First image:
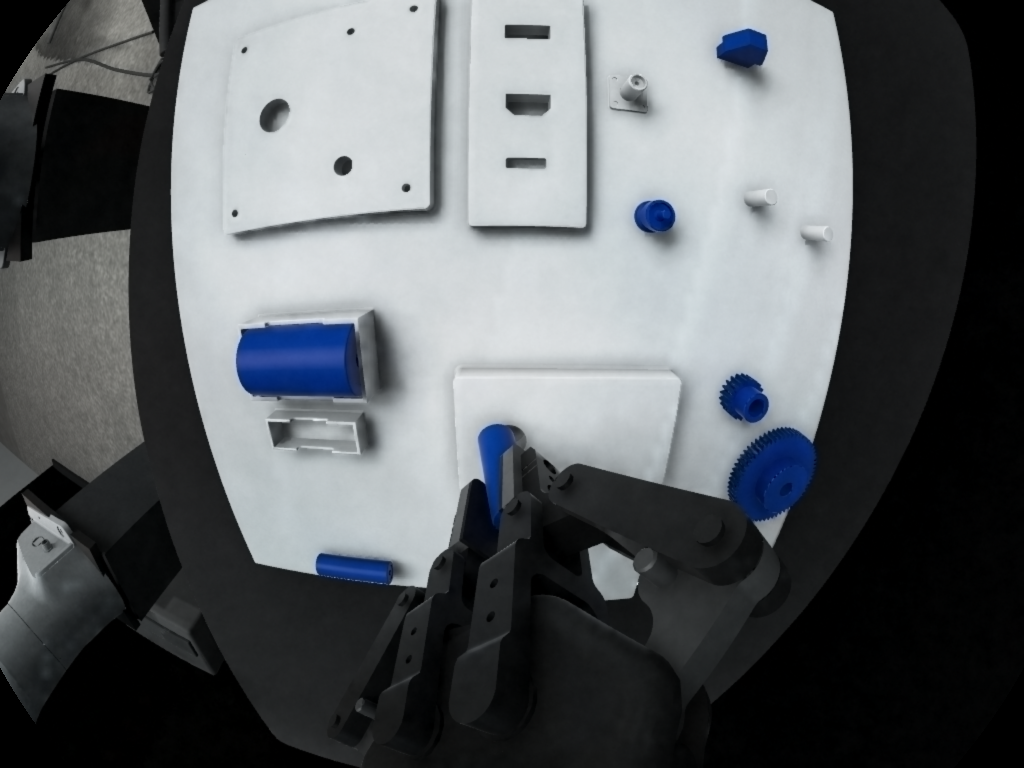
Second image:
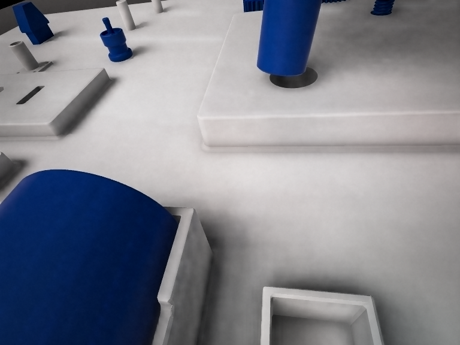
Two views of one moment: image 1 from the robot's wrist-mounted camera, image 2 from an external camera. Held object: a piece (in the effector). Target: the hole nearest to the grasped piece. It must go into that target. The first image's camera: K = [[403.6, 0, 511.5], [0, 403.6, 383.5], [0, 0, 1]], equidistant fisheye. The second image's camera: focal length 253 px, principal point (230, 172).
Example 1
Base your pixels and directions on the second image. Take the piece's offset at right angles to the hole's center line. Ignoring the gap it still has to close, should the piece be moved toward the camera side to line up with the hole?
No

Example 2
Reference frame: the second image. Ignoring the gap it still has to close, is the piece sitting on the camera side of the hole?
Yes

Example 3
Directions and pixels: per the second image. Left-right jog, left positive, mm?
-4 mm

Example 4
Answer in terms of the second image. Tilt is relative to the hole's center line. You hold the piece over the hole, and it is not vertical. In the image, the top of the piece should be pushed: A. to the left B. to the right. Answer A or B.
A

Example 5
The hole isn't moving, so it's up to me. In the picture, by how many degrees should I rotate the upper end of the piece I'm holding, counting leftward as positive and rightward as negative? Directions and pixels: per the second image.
9°

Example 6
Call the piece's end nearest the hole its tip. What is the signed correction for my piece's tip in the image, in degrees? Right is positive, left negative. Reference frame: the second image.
9°

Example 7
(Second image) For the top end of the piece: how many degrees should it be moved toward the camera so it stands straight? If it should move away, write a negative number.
+10°
